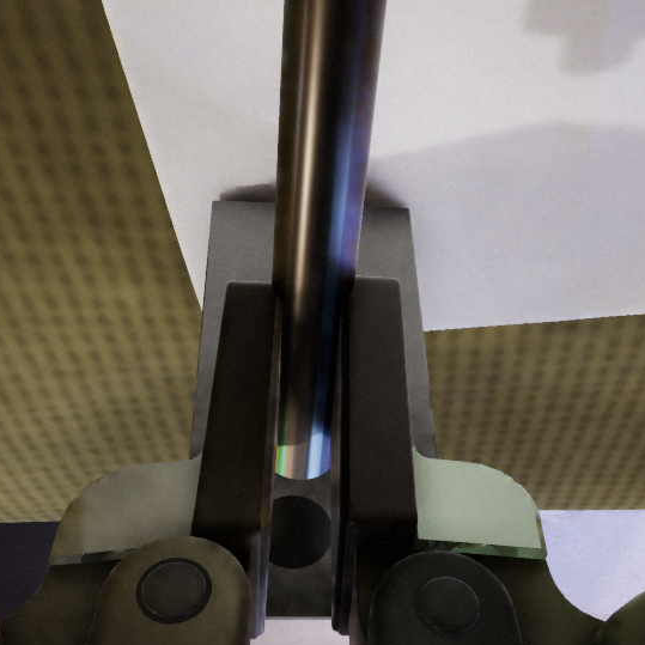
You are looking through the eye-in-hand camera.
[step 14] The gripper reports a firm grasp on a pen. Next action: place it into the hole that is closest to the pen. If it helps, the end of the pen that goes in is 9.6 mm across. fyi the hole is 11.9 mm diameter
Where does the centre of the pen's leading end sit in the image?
(299, 458)

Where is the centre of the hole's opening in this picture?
(292, 531)

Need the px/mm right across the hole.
6.7

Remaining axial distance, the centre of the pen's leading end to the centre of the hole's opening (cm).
1.53 cm

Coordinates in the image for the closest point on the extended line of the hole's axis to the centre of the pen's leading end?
(296, 481)

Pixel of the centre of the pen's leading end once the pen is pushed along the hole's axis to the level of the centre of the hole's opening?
(294, 509)

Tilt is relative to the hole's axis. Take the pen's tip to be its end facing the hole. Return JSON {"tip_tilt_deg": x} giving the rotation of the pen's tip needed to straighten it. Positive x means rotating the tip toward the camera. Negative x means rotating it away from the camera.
{"tip_tilt_deg": -15}

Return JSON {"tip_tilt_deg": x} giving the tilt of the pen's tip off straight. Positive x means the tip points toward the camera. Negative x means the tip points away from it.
{"tip_tilt_deg": 15}

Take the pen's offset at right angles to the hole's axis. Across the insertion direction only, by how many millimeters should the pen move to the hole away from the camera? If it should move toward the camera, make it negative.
-3.5 mm
